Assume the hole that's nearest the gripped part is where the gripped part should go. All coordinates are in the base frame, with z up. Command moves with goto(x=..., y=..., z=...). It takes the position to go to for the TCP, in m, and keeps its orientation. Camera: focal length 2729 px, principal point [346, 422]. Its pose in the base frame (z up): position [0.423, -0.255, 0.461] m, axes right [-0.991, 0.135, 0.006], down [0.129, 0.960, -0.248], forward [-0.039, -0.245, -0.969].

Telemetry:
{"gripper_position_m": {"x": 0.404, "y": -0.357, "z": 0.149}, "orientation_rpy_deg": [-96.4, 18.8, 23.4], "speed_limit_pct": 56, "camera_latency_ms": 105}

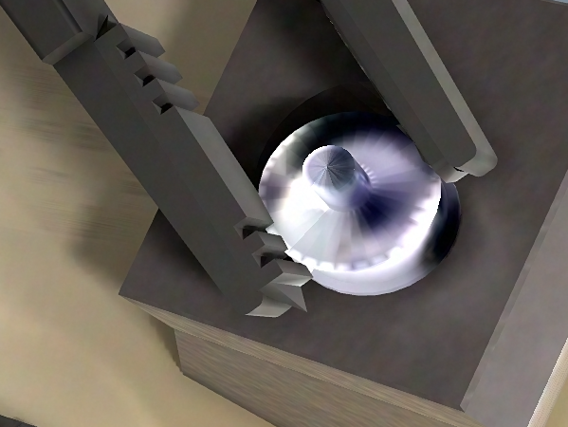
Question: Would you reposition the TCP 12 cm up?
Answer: goto(x=0.404, y=-0.357, z=0.269)
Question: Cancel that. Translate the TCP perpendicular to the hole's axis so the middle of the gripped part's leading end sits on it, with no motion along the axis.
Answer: goto(x=0.407, y=-0.367, z=0.144)
